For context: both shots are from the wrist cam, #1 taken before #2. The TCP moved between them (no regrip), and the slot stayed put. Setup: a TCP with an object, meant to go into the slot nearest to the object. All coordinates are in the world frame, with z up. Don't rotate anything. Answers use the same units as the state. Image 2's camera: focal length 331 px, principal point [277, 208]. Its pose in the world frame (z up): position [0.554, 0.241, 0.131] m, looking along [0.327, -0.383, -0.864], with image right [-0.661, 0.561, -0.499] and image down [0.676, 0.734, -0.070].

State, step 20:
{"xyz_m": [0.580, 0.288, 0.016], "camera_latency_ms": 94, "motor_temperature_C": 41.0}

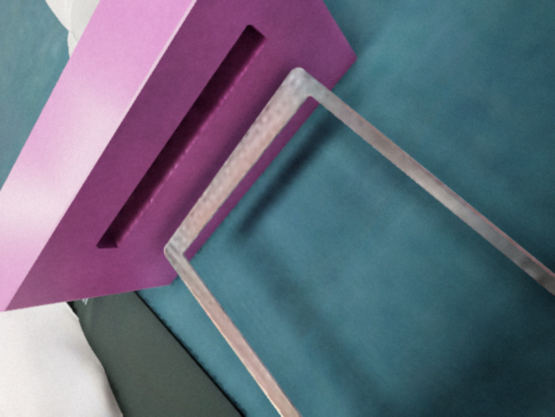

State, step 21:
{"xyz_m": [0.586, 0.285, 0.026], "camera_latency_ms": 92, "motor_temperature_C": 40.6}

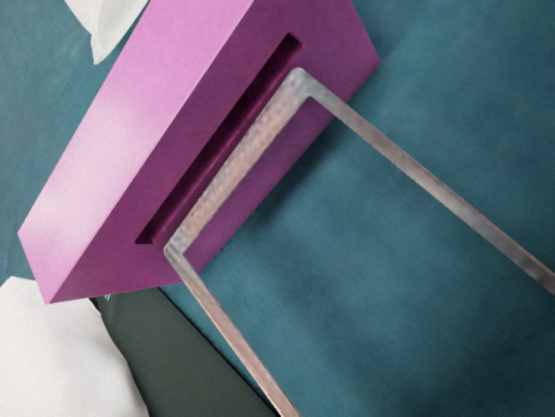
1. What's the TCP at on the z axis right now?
0.026
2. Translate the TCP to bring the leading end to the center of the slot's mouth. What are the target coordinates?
[0.583, 0.283, 0.034]
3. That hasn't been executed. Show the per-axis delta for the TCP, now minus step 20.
[0.006, -0.003, 0.010]
